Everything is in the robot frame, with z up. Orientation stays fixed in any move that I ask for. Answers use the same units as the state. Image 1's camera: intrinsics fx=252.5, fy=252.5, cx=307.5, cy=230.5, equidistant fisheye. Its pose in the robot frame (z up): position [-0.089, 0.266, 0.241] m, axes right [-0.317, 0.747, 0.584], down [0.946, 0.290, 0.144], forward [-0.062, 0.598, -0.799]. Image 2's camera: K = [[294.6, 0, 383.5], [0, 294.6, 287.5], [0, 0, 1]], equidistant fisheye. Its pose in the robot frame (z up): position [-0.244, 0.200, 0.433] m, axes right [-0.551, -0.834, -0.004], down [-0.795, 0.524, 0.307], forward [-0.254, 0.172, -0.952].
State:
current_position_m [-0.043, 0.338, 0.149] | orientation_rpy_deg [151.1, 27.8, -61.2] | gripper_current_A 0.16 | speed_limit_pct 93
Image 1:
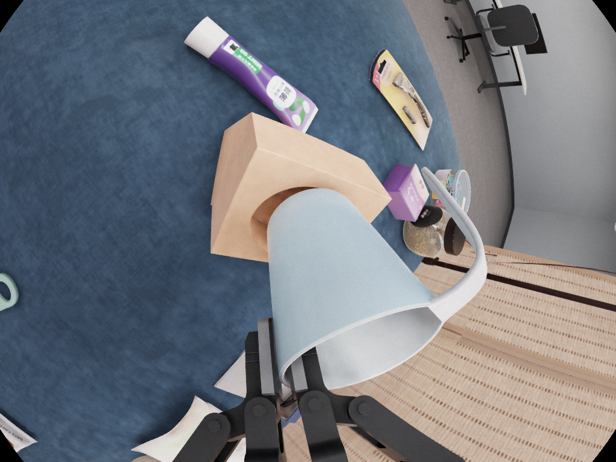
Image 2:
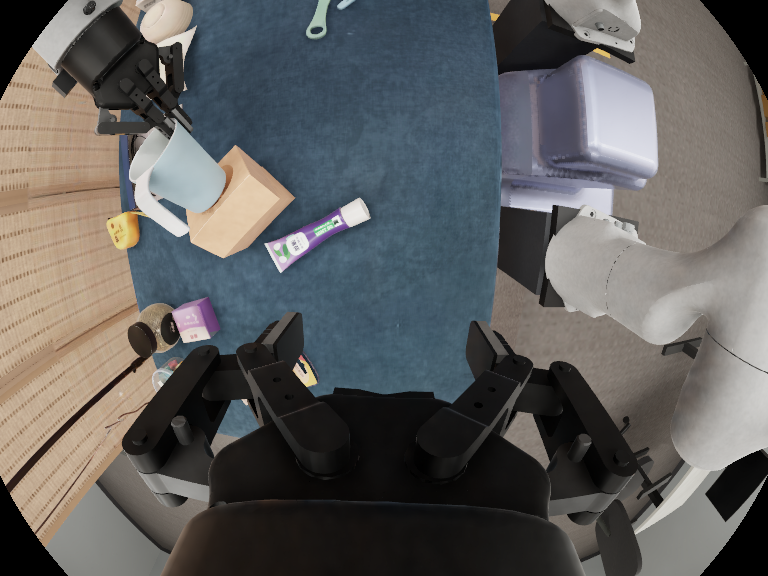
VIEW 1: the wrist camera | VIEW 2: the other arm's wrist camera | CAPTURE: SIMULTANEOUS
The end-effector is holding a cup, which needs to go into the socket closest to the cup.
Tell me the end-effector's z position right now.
0.149
